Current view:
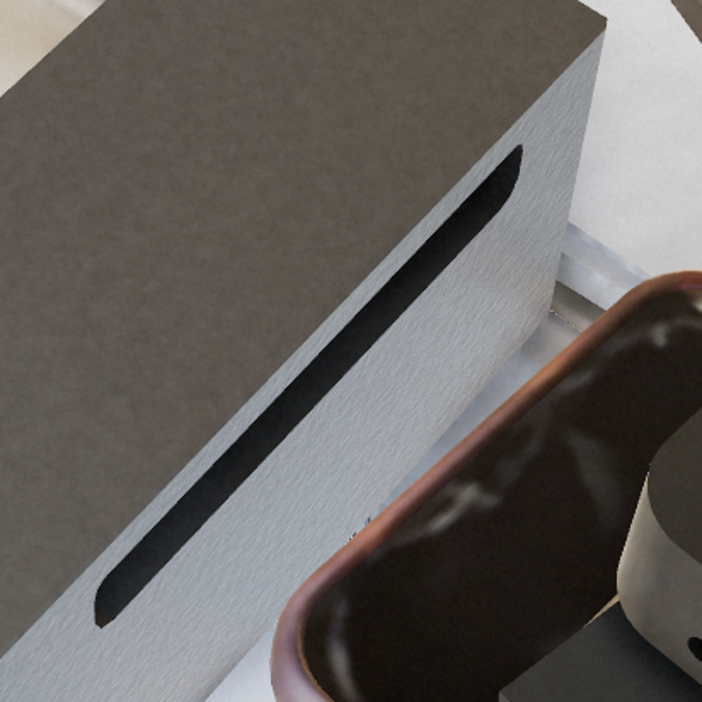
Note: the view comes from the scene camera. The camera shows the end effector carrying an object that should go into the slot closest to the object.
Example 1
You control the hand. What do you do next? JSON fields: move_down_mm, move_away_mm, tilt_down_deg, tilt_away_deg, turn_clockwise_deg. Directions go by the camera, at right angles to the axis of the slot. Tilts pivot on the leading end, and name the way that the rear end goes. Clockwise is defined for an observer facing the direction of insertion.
{"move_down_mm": 2.9, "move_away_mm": 8.3, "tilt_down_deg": -4, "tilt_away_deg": 2, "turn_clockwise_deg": -3}

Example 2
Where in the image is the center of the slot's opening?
(318, 378)

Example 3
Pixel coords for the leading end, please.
(464, 445)

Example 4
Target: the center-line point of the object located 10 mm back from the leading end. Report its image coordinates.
(536, 503)

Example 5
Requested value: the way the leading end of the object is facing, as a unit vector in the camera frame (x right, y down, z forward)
[-0.73, -0.59, 0.35]

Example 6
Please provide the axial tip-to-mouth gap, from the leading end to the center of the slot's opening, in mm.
20.1

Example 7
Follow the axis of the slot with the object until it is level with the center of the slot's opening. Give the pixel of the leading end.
(314, 343)

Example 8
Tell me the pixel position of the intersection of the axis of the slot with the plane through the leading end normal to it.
(465, 478)
